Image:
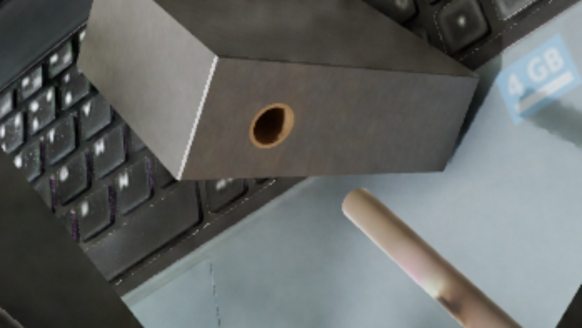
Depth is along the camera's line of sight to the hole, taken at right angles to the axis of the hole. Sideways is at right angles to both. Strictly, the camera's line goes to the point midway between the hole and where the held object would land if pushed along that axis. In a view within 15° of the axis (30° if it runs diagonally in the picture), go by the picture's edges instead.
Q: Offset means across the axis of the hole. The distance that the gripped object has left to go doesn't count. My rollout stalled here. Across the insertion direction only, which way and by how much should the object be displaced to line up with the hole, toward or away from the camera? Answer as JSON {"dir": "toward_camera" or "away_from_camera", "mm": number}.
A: {"dir": "toward_camera", "mm": 8.7}

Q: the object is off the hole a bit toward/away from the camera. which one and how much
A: away, 8.7 mm

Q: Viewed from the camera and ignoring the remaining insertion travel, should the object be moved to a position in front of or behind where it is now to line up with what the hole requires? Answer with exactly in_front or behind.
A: in_front

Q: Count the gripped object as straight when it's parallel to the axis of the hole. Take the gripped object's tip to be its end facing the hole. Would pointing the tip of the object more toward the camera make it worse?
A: No

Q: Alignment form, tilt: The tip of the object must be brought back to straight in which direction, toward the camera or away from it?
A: The tip must be brought back 5.0° toward the camera.

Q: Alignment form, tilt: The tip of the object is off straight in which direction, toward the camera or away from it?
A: The tip is off straight by 5.0° away from the camera.
